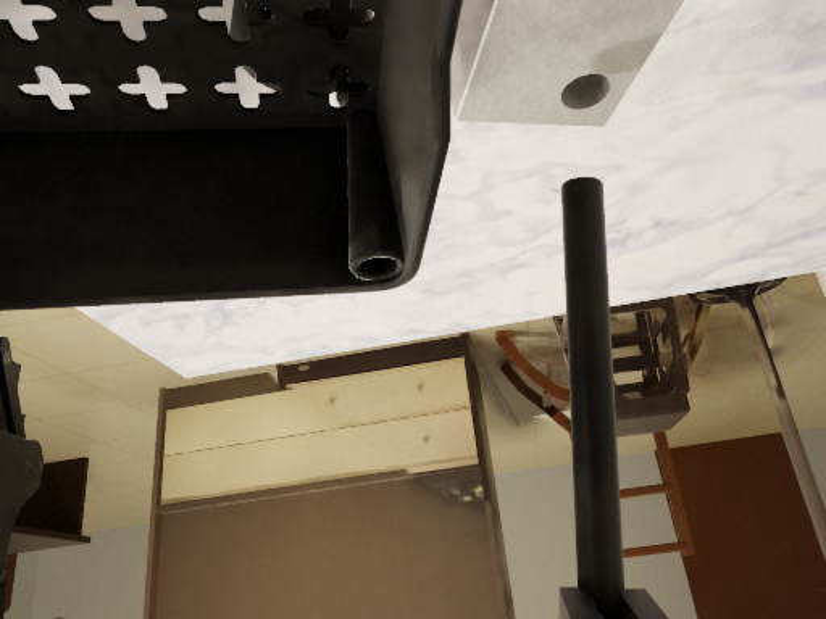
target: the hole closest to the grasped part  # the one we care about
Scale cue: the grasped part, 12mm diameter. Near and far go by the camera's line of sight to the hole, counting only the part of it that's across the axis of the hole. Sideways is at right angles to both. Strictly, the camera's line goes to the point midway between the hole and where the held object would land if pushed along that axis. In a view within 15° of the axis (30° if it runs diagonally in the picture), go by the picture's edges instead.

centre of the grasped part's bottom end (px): (581, 184)
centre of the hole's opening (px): (585, 92)
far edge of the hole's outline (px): (589, 107)
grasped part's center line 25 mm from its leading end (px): (585, 266)
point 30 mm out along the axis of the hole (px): (606, 168)
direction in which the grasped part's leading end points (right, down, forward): [0.00, -0.98, 0.18]
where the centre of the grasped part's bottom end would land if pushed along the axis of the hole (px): (558, 92)
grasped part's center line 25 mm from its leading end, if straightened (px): (600, 257)

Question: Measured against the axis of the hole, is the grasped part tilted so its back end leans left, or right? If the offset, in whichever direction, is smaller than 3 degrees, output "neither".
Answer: left

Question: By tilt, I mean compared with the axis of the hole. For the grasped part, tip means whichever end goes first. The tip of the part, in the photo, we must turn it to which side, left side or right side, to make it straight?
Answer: left

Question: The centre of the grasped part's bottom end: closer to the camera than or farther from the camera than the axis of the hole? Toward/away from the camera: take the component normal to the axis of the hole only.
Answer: closer

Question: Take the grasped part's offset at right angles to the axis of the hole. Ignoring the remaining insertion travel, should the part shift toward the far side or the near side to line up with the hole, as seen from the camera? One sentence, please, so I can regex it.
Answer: It should shift toward the far side.

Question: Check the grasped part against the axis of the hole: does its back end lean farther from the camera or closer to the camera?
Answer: farther

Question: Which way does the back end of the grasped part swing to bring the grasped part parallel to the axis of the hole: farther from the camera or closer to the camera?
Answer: closer
